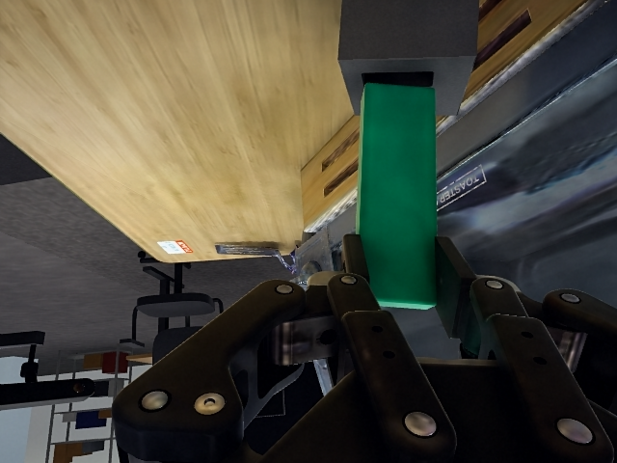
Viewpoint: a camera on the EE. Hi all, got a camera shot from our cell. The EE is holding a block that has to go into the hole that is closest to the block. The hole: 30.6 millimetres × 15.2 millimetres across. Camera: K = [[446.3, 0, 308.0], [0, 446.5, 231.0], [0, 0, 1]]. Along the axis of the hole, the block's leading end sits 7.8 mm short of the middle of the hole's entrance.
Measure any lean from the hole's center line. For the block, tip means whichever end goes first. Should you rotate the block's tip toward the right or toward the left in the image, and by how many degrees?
Toward the right, 2°

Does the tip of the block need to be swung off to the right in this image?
Yes.

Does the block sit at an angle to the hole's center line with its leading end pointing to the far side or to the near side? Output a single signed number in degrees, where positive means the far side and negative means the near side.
+11

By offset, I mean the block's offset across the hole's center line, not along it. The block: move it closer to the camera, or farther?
Farther

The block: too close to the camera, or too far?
Too close

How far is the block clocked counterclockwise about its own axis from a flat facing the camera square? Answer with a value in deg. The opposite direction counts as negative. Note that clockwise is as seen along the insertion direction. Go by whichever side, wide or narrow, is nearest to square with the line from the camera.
-12

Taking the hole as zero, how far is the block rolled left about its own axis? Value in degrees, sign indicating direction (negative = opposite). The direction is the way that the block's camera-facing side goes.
-13

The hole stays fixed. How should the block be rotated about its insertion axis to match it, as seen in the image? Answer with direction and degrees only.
counterclockwise 13 degrees
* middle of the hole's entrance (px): (397, 79)
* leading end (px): (397, 93)
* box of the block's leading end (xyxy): [360, 81, 436, 105]
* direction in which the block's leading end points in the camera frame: [0.07, -0.96, 0.29]
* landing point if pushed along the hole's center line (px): (398, 76)
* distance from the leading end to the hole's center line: 3.8 mm
